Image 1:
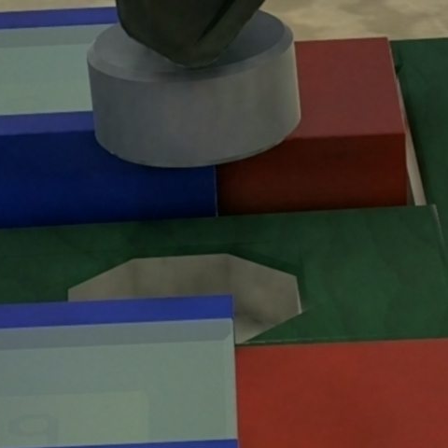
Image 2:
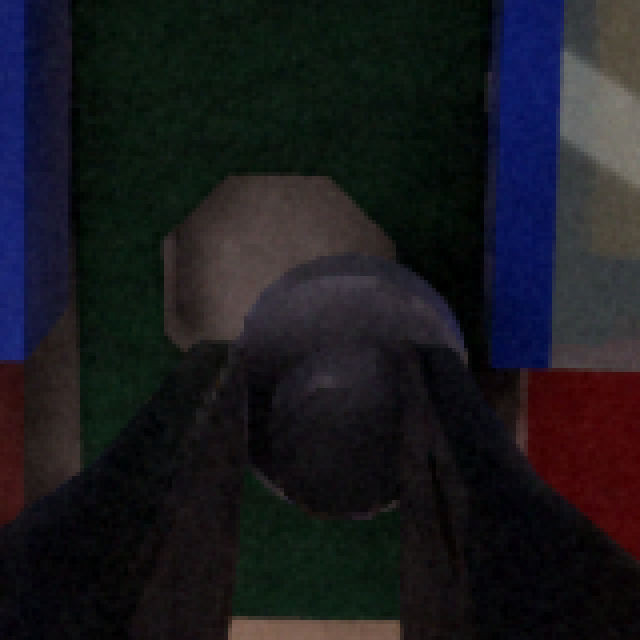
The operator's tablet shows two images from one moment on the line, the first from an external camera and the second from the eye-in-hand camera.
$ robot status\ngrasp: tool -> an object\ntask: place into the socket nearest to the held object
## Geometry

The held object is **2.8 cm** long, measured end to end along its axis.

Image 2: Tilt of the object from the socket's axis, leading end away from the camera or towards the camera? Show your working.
Leading end at (350, 364)
20 mm back along its center line: (344, 422)
If it were straight, that would be at (341, 432)
The difference has a component of 9.8 px towards the camera
At about 9.64 px/mm, that's 9.8 / 9.64 = 1.0 mm
Its rear end leans asin(1.0 / 20) = 3° that way, so its leading end points away from the camera
Answer: away
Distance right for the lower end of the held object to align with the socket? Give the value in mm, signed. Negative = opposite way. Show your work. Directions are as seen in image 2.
Leading end at (350, 364), socket at (277, 291)
Gap along the axis ≈ 18.1 mm
Pushed straight in, it lands at (357, 316)
Its miss has a component of 83.1 px right
Scale that way ≈ 8.02 px/mm
Offset = 83.1 / 8.02 = 10.4 mm
Answer: -10.4
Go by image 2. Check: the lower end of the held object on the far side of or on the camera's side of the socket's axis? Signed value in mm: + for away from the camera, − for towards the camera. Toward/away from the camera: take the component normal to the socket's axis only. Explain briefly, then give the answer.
Image 2: leading end at (350, 364), socket at (277, 291)
Image 1: leading end at (198, 131), socket at (183, 295)
Let g be the gap along the axis, d the offset away from image 2's camera, and s the offset to the right in image 2
s ≈ 10.4 mm
In image 2 it looks 5.3 mm out along the axis: 0.3 g + 0.95 d - 0.09 s = 5.3
In image 1 it looks 20.6 mm out along the axis: 0.91 g - 0.08 d + 0.4 s = 20.6
Solving: g = 18.1 mm, d = 0.8 mm
Answer: 0.8
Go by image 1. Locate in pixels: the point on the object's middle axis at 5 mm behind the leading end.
(195, 94)
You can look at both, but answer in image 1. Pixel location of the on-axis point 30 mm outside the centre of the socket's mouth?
(172, 72)
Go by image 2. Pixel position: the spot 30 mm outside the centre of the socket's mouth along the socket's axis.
(250, 372)
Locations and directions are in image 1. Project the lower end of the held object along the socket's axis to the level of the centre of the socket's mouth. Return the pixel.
(205, 262)
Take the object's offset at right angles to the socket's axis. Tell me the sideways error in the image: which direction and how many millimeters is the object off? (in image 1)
Right, 2.9 mm
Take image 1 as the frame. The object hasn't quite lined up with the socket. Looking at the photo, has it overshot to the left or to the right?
It has overshot to the right.
